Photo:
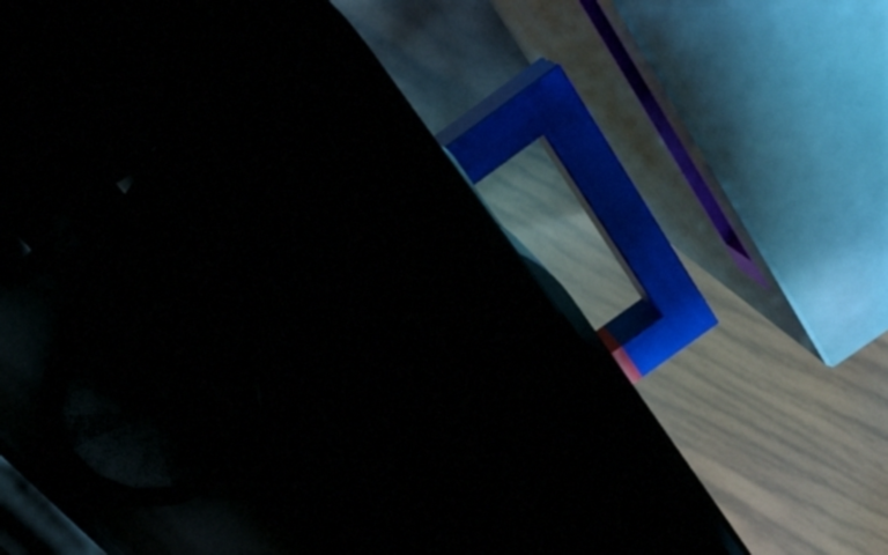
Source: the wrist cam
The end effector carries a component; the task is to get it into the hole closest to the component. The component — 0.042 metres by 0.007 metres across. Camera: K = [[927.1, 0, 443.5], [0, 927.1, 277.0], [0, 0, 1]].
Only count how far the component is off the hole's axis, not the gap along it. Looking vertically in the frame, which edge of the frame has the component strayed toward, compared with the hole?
The bottom edge

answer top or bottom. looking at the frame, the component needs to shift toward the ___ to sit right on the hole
top

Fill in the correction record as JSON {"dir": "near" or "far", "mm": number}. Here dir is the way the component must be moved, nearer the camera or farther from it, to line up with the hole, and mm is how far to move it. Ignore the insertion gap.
{"dir": "far", "mm": 3}

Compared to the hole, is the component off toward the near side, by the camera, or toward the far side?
Toward the near side, 3 mm.

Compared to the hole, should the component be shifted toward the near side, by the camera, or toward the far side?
Toward the far side, 3 mm.
